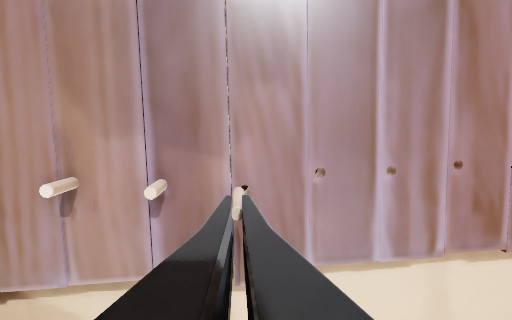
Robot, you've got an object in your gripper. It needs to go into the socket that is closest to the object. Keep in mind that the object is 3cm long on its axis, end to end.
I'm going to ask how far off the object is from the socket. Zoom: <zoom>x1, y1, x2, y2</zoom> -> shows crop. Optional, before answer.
<zoom>190, 150, 290, 250</zoom>
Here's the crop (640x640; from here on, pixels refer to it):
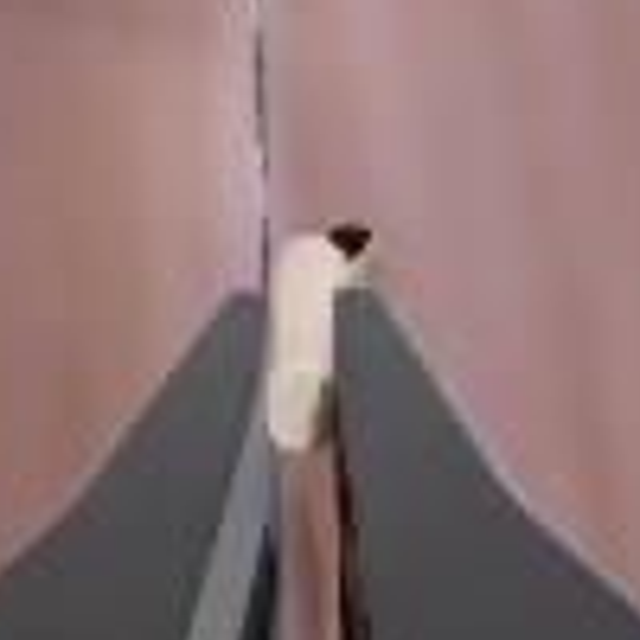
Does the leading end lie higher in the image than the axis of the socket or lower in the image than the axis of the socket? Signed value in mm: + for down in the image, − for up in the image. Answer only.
-0.5
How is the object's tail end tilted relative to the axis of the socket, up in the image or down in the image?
down
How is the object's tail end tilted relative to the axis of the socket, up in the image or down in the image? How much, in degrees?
down, 4°
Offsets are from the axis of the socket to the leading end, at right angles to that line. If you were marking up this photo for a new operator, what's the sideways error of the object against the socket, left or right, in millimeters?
Left, 3.4 mm
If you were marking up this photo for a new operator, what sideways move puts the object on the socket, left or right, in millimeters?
Right, 3.4 mm
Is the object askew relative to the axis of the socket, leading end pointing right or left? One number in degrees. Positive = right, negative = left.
3
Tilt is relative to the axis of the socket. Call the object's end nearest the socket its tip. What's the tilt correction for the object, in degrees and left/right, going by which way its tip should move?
3° left
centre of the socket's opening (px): x=349, y=259
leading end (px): x=309, y=269
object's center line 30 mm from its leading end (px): x=301, y=409
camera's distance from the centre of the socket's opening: 13.9 cm
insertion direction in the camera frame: [-0.11, -0.09, 0.99]
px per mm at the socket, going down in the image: 12.5
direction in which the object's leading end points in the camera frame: [-0.05, -0.16, 0.99]
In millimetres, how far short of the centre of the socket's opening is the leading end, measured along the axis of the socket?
Hard to tell when looking along the axis: roughly 2 to 16 mm. A look from the side would settle it.
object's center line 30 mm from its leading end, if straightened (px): x=331, y=375
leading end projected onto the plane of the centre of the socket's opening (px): x=306, y=253
